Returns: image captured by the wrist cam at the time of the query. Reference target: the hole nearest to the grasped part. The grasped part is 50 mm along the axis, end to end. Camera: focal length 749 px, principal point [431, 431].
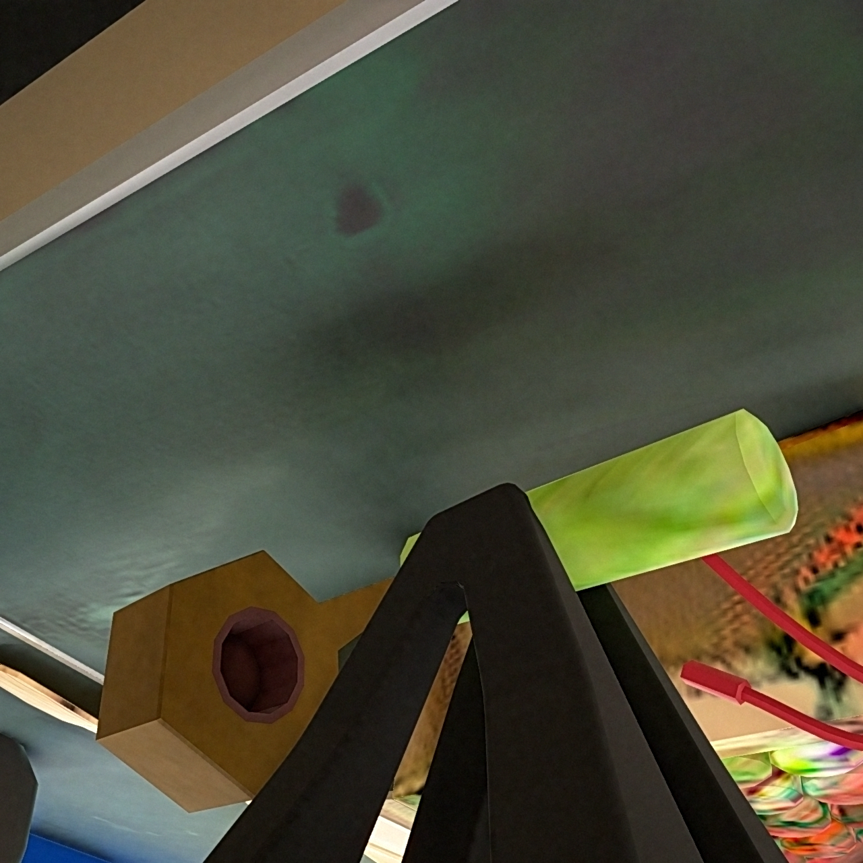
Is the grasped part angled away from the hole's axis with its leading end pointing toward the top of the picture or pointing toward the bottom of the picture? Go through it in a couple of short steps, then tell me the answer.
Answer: Leading end at [428, 580]
50 mm back along its center line: [774, 465]
If it were straight, that would be at [771, 449]
The difference has a component of 16.8 px toward the bottom of the picture
At about 9.51 px/mm, that's 16.8 / 9.51 = 1.8 mm
Its rear end leans asin(1.8 / 50) = 2° that way, so its leading end points toward the top of the picture
=> Up
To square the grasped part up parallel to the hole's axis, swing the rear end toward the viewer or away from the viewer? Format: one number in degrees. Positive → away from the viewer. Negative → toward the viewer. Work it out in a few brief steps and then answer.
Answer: If it were straight, the grasped part would be seen about 53° from end-on
It's seen about 51° from end-on
Its rear end leans 53 - 51 = 2° toward the viewer, so its leading end points away from the viewer
=> 2
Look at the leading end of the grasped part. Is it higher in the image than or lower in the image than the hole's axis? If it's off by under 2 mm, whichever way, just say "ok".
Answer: Higher
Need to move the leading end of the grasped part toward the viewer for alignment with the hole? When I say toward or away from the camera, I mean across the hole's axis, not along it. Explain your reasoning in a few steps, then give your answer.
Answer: Leading end at [428, 580], hole at [260, 663]
Gap along the axis ≈ 32.1 mm
Pushed straight in, it lands at [285, 634]
Its miss has a component of 31.8 px away from the viewer
Scale that way ≈ 4.85 px/mm
Offset = 31.8 / 4.85 = 6.6 mm
=> Yes
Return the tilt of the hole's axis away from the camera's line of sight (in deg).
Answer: 39 degrees
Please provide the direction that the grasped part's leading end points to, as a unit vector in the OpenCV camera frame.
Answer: [-0.74, 0.36, 0.57]
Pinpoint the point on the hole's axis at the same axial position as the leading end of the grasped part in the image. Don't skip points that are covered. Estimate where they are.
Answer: [408, 610]
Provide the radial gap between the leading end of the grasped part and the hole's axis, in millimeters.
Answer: 7.2 mm
